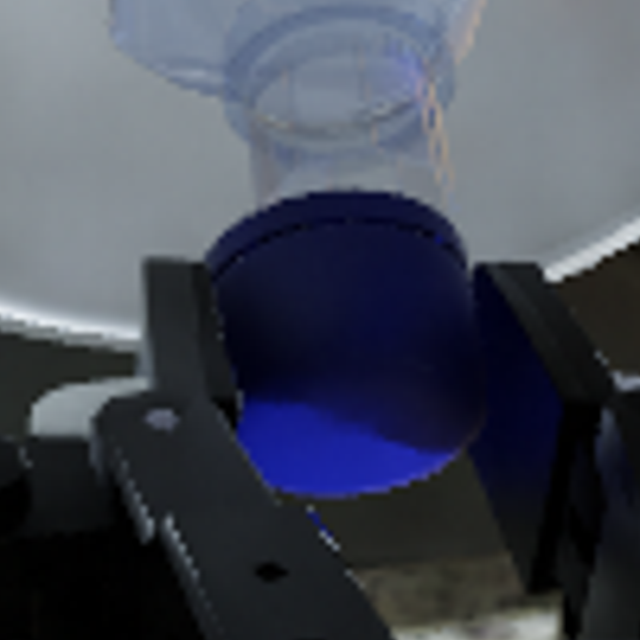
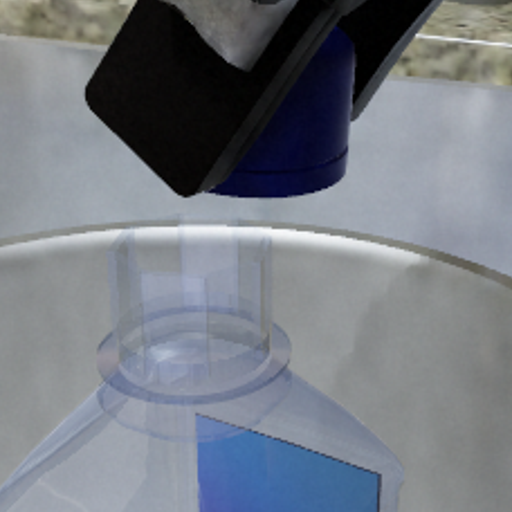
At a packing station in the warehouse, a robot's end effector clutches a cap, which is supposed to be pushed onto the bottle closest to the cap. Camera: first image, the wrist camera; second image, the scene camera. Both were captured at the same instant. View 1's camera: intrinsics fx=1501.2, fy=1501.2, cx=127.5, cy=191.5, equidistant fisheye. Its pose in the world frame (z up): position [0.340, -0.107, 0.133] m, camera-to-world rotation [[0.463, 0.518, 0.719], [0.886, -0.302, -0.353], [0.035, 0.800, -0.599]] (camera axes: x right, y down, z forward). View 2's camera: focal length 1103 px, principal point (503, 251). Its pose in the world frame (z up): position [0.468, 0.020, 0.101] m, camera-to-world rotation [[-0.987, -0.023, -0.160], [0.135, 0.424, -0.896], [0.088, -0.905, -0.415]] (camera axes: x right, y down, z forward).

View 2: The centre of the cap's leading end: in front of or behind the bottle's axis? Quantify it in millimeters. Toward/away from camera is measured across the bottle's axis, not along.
behind, 0.9 mm
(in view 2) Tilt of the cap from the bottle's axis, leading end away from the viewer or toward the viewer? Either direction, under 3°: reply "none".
none
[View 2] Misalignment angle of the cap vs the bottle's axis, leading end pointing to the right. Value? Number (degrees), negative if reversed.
-3
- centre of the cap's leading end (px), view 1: (333, 276)
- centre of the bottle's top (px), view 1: (358, 211)
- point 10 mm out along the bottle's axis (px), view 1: (368, 277)
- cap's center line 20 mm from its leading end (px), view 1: (351, 422)
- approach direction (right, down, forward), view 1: [-0.03, -0.80, 0.60]
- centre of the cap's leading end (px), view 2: (247, 158)
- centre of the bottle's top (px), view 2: (191, 243)
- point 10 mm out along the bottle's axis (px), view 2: (189, 186)
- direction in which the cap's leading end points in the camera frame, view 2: [-0.15, 0.89, 0.42]
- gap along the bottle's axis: 14.4 mm
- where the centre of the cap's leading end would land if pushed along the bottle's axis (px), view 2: (248, 239)
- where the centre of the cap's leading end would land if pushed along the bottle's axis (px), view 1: (319, 178)
